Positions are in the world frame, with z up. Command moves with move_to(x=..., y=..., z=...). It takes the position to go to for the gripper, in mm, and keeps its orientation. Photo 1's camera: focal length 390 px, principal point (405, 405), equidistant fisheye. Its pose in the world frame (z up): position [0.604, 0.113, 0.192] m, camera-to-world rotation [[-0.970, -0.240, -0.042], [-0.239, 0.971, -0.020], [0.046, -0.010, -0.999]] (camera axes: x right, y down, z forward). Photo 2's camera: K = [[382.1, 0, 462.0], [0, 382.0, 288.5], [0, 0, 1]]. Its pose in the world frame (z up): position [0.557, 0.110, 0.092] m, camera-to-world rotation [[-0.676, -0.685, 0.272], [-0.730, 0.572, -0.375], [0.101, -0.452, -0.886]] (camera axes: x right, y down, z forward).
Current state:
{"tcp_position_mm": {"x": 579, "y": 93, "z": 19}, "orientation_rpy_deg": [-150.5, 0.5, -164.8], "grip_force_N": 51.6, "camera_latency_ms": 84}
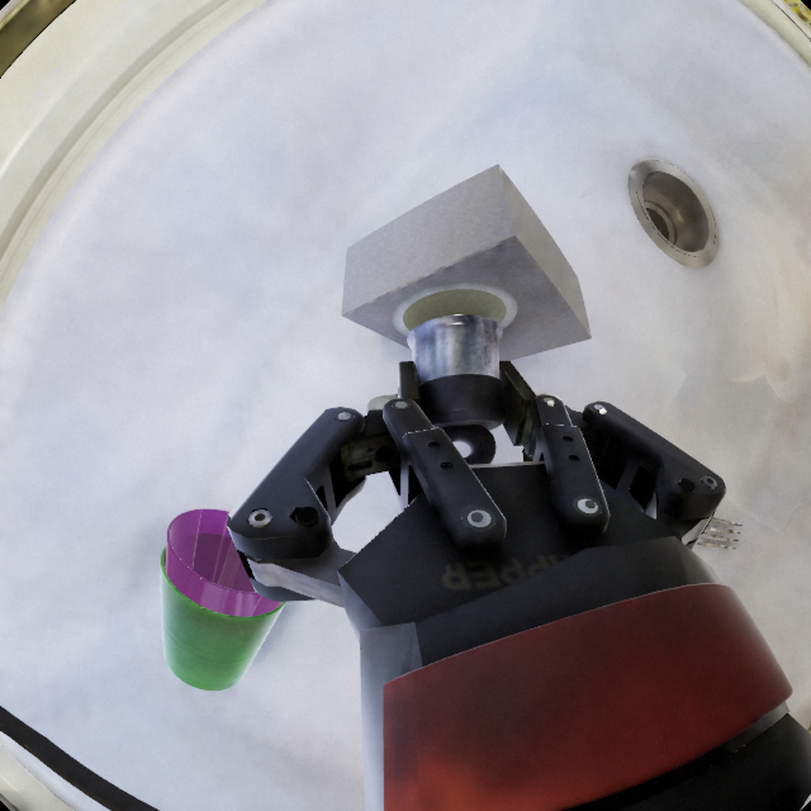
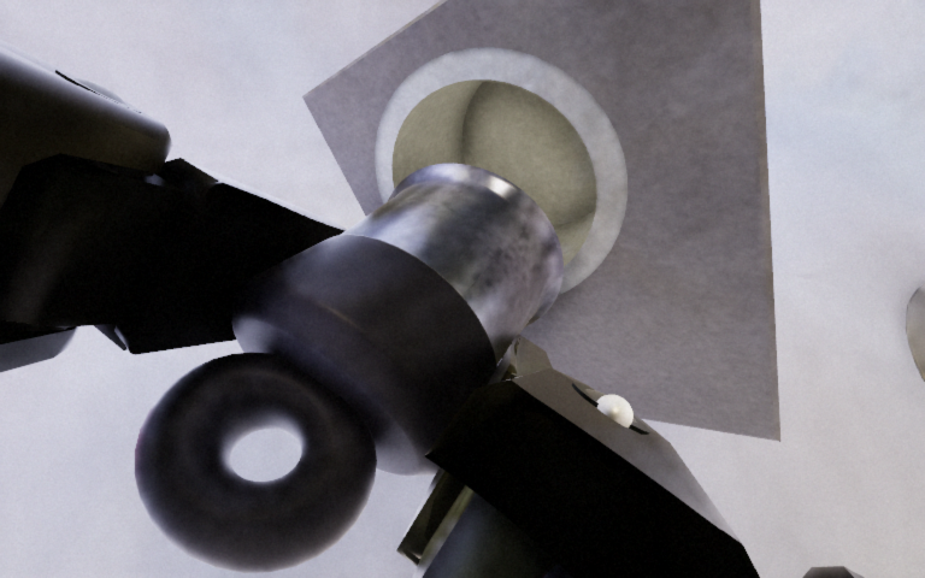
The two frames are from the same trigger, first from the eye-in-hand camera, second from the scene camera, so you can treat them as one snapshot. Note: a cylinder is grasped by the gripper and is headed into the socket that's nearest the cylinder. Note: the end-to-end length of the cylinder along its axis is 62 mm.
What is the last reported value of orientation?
[-150.5, 0.5, -164.8]
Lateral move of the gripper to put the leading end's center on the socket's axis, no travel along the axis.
move_to(x=582, y=90, z=31)
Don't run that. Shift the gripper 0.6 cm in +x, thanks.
move_to(x=585, y=93, z=19)
